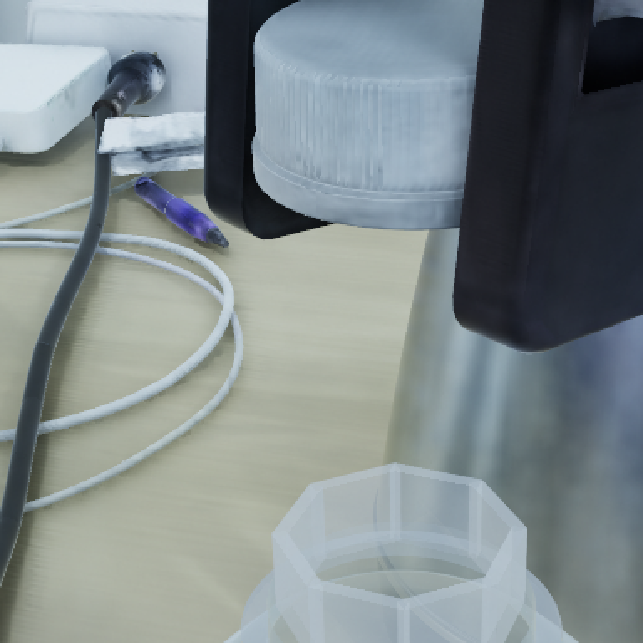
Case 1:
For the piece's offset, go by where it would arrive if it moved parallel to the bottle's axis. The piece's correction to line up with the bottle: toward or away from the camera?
Toward

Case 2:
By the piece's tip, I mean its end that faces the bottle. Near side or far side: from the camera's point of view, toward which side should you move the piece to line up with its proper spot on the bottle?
Near side

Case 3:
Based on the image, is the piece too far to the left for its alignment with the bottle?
No
